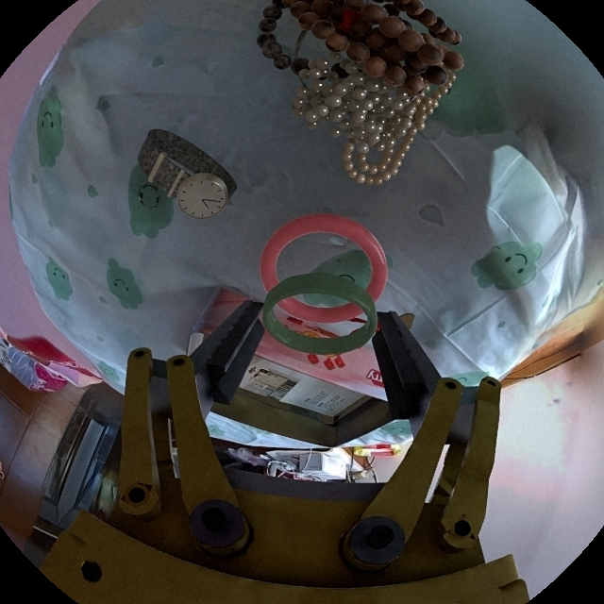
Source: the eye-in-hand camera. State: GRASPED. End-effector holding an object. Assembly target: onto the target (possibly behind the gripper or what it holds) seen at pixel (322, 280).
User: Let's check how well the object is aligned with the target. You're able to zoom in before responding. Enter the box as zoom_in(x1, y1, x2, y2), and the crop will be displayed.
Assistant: zoom_in(200, 180, 440, 420)
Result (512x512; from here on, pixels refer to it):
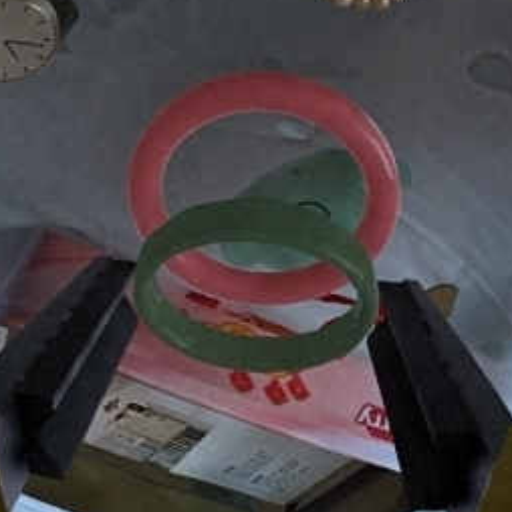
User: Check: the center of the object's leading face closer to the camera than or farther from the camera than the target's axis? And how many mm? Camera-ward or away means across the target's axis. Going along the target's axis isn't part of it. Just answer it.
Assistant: Farther, 10.5 mm
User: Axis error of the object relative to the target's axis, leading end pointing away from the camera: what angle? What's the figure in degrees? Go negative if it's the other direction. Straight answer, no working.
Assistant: -9.9
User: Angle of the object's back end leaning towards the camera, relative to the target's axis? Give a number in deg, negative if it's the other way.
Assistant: -9.9
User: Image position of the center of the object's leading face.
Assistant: (257, 280)
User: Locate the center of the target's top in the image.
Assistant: (262, 213)
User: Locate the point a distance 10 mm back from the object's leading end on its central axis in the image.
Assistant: (254, 308)
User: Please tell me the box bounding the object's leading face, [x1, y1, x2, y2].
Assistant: [141, 195, 374, 341]
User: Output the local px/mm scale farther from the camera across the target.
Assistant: 2.7
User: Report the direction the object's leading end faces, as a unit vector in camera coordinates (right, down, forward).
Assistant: [0.13, -0.77, 0.63]
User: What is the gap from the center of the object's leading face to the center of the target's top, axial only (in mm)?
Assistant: 18.4 mm
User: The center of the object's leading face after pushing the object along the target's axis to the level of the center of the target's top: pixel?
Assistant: (260, 240)
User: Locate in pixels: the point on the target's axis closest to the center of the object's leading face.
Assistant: (258, 252)
